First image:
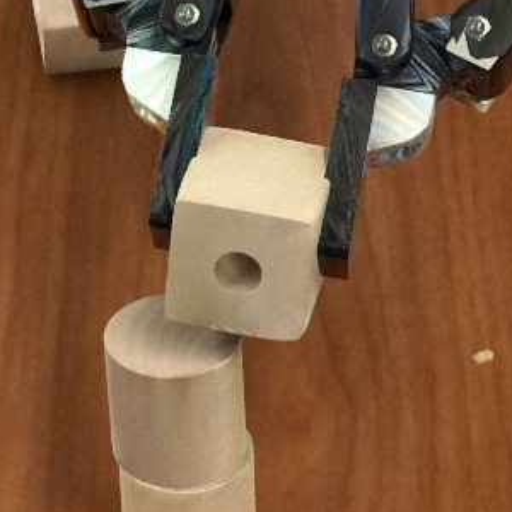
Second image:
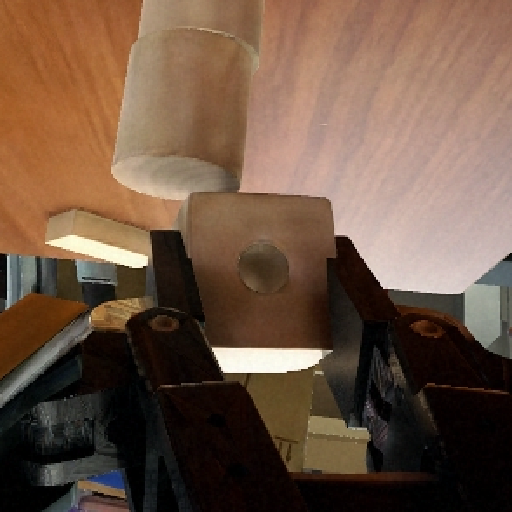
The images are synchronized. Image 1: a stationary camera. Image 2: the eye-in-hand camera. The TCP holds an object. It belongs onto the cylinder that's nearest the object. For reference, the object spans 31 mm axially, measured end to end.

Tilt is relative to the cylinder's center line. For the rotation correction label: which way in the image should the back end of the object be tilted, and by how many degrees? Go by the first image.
Left, 6°
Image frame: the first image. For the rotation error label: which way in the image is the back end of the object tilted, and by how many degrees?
Right, 6°
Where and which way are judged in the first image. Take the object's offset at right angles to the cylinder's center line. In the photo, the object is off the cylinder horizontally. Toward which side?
The right side
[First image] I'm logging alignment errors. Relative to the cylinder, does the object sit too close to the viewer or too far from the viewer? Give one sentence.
It sits too far from the viewer.
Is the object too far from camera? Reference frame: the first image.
Yes
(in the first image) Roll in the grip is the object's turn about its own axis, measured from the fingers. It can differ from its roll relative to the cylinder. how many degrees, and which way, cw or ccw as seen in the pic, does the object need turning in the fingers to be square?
3° ccw
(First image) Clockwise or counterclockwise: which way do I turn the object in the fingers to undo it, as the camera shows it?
counterclockwise
